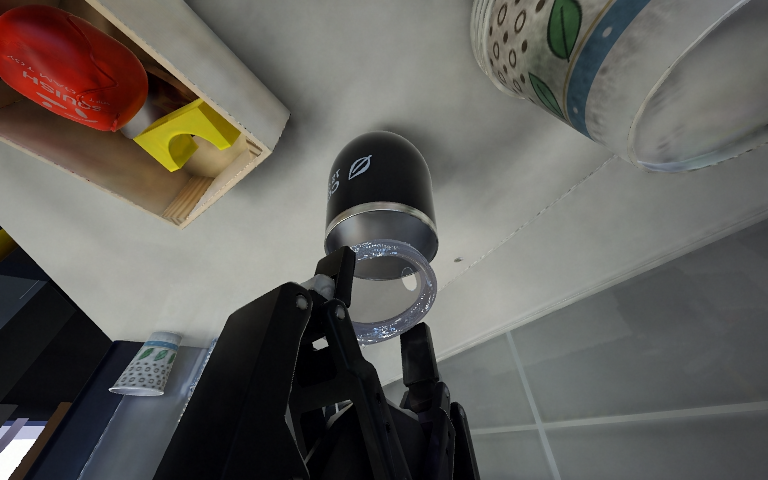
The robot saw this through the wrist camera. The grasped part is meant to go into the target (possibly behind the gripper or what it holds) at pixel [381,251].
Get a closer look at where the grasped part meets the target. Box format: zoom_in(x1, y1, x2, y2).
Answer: zoom_in(300, 190, 510, 400)
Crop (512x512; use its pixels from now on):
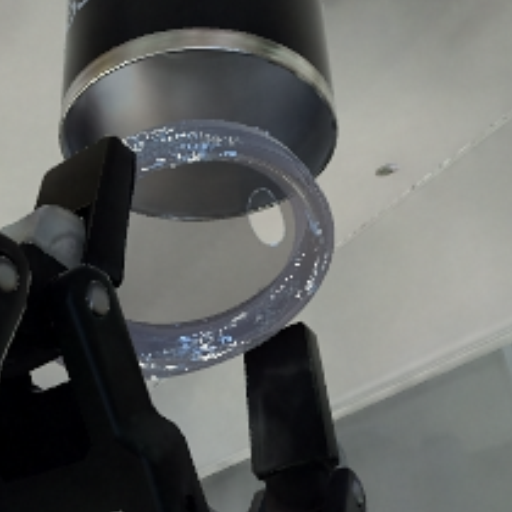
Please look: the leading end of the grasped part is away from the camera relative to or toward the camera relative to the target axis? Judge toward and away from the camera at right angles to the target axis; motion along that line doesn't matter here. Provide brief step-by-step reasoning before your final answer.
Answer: Leading end at (185, 231), target at (199, 149)
Gap along the axis ≈ 20.5 mm
Pushed straight in, it lands at (185, 171)
Its miss has a component of 22.4 px away from the camera
Scale that way ≈ 2.05 px/mm
Offset = 22.4 / 2.05 = 10.9 mm
Answer: away
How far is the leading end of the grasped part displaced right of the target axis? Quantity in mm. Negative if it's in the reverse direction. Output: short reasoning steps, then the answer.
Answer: Leading end at (185, 231), target at (199, 149)
Gap along the axis ≈ 20.5 mm
Pushed straight in, it lands at (185, 171)
Its miss has a component of 14.5 px left
Scale that way ≈ 3.41 px/mm
Offset = 14.5 / 3.41 = 4.3 mm
Answer: -4.3
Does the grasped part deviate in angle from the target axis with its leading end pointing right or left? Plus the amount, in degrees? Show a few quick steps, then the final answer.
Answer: Leading end at (185, 231)
10 mm back along its center line: (192, 256)
If it were straight, that would be at (185, 264)
The difference has a component of 7.4 px right
At about 3.77 px/mm, that's 7.4 / 3.77 = 2.0 mm
Its back end leans asin(2.0 / 10) = 12° that way, so its leading end points left
Answer: 12° left
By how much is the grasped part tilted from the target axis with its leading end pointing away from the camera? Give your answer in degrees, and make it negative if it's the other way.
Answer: 19
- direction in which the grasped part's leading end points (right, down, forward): [-0.22, -0.49, 0.84]
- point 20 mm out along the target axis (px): (200, 208)
